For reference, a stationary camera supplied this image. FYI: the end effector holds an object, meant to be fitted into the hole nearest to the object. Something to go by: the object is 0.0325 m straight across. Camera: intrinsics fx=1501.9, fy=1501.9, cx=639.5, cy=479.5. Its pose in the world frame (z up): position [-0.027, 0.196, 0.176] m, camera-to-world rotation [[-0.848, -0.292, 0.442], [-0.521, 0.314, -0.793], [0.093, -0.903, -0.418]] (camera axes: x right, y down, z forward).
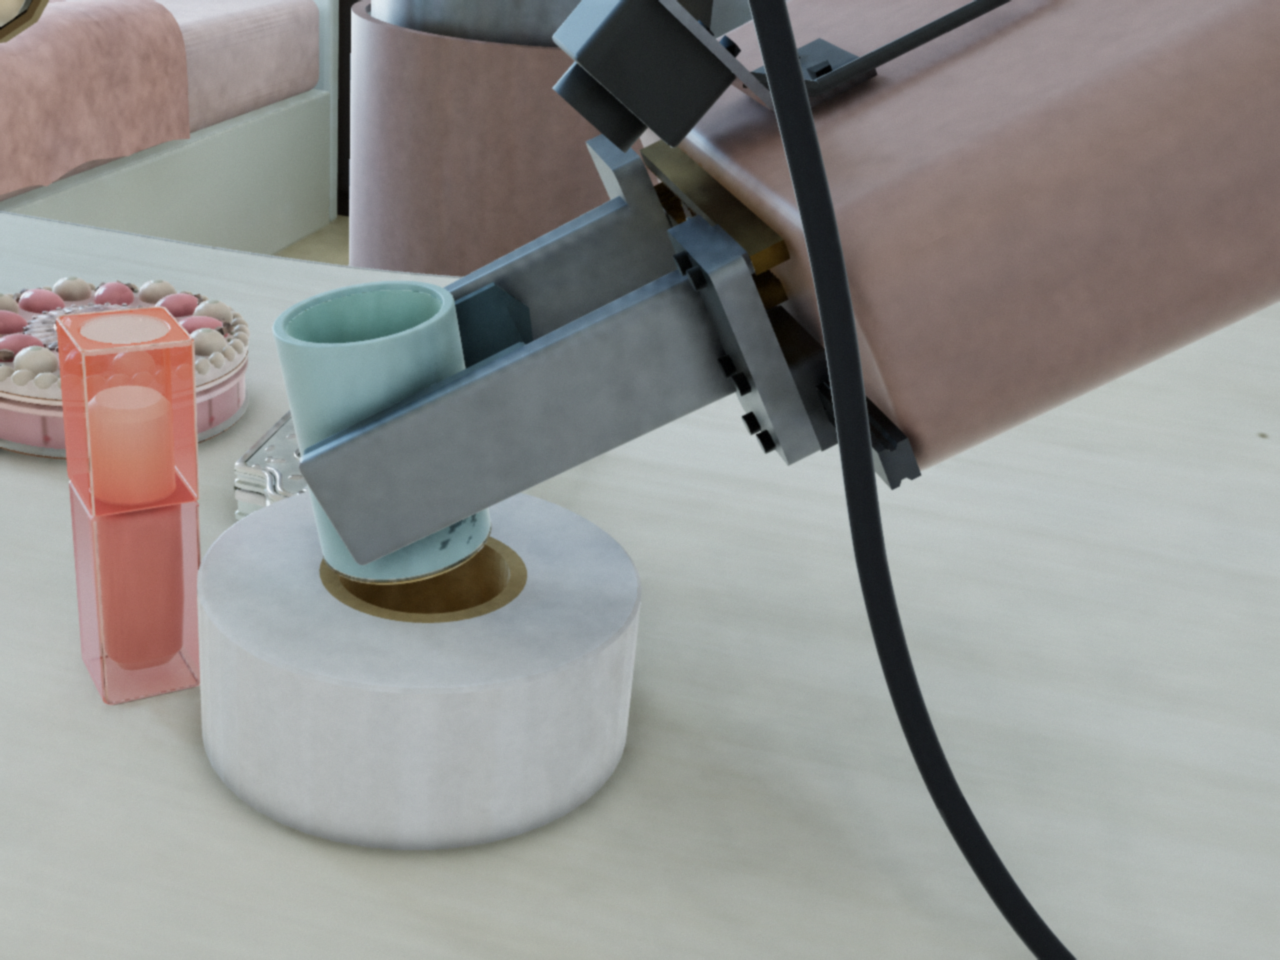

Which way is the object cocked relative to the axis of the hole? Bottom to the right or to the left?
right
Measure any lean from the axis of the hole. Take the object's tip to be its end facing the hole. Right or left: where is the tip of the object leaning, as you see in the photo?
right
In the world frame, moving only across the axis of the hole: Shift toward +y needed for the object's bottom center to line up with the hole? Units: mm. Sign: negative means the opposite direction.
-2.0
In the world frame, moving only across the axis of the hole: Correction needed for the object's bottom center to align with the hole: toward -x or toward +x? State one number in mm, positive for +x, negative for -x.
-2.5
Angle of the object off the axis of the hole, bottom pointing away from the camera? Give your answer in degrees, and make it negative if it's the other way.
1
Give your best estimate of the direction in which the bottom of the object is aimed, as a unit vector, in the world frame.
[-0.14, -0.14, -0.98]
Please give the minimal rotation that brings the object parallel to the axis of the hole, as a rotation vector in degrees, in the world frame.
[8, -8, 0]
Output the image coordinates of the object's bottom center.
[408, 543]
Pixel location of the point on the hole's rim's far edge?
[425, 531]
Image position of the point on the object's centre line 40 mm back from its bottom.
[371, 351]
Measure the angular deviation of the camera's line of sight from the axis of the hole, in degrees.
61 degrees
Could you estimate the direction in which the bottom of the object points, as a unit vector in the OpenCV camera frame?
[0.10, 0.88, 0.46]
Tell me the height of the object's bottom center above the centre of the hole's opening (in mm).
5.8 mm
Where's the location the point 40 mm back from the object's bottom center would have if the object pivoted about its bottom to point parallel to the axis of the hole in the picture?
[414, 348]
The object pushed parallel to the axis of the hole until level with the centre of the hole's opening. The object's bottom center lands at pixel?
[407, 569]
